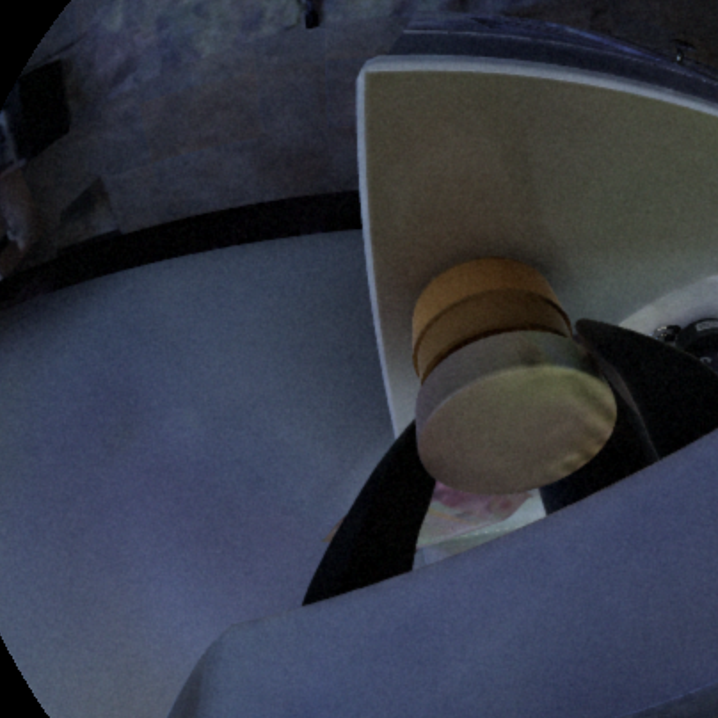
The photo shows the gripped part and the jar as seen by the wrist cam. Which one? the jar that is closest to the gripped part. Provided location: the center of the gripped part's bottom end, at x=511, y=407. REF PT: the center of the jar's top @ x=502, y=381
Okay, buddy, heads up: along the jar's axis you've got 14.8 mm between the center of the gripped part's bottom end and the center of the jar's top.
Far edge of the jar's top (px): x=513, y=421
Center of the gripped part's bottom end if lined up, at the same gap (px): x=510, y=411
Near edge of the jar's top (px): x=487, y=326
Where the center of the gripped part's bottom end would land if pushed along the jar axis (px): x=502, y=376
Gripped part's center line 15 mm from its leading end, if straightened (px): x=520, y=441
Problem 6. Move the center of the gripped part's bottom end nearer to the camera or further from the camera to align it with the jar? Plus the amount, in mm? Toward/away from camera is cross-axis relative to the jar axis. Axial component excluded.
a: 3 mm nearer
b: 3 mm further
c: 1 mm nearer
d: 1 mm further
b
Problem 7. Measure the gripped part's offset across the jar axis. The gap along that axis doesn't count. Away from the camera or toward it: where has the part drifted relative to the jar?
Toward it
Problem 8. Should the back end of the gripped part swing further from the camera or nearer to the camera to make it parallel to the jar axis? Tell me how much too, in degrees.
Further, 8°
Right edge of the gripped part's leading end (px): x=601, y=381
